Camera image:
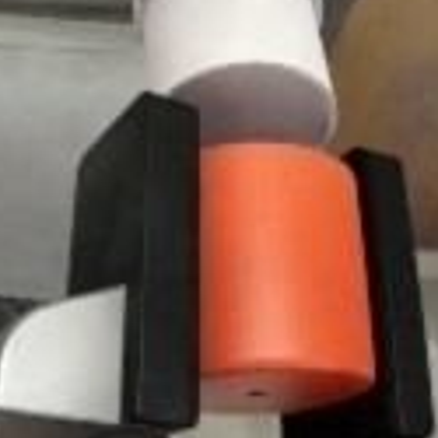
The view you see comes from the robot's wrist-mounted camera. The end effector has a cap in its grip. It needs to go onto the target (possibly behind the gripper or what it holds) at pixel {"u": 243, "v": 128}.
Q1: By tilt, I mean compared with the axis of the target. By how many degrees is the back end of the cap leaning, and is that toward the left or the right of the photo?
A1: 4°, toward the left.
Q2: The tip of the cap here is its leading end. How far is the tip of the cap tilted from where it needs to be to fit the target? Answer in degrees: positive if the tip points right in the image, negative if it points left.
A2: +4°
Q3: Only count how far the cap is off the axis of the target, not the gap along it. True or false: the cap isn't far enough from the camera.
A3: False
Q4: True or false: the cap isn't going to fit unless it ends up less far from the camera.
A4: True
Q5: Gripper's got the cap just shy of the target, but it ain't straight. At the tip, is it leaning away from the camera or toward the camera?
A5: Toward
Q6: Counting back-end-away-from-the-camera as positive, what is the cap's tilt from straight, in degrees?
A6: 11 degrees
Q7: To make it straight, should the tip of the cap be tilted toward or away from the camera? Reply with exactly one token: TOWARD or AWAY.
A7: AWAY
